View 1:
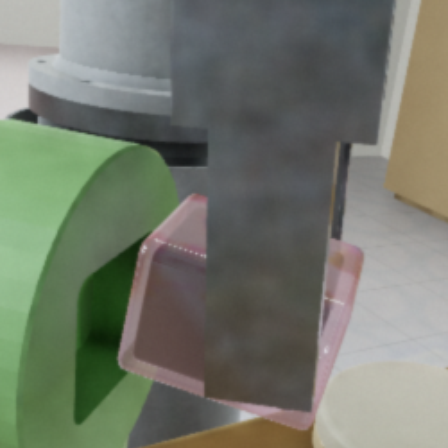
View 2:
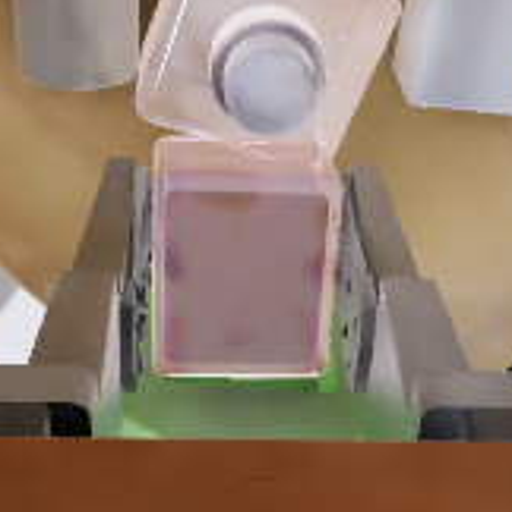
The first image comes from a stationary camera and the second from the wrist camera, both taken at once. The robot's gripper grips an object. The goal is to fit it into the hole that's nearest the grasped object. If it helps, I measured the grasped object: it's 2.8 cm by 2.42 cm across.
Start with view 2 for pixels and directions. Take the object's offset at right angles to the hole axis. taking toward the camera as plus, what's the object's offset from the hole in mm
+9.4 mm

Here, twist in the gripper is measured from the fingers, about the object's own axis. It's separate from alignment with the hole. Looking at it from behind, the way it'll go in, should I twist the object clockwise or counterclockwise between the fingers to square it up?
clockwise

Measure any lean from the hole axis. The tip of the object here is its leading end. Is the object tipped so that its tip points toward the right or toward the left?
Its tip points toward the right.

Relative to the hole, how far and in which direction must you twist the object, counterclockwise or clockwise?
Twist it 2.1° clockwise.

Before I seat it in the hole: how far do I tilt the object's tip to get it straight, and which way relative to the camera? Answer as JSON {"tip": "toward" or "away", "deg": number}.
{"tip": "away", "deg": 7.3}

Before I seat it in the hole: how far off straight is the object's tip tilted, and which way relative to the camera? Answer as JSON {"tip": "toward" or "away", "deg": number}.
{"tip": "toward", "deg": 7.3}

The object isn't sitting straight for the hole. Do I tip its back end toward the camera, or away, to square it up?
Toward

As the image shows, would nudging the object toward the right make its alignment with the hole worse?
No
